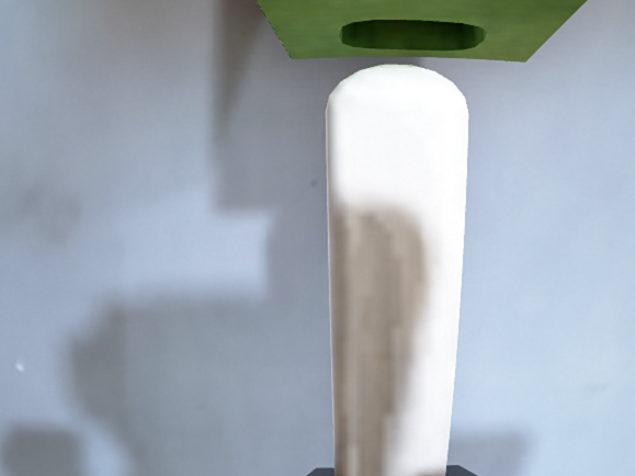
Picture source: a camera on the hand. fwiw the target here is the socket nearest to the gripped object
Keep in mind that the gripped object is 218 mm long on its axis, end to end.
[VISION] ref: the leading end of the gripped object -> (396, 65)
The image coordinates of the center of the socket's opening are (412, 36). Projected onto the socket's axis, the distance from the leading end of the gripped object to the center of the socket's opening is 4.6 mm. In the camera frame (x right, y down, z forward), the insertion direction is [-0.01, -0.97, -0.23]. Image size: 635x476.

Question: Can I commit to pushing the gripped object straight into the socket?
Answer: No. Swing the gripped object's tail end 11.5° toward the camera, pivoting on its leading end. Move the gripped object 2 mm right and 1 mm away from the camera. Then slide it straight in.
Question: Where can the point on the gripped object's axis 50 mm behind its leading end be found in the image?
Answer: (391, 383)
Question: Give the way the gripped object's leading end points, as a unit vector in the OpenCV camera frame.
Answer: [-0.01, -0.91, -0.42]
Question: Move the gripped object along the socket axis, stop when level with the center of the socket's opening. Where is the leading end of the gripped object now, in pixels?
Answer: (396, 35)
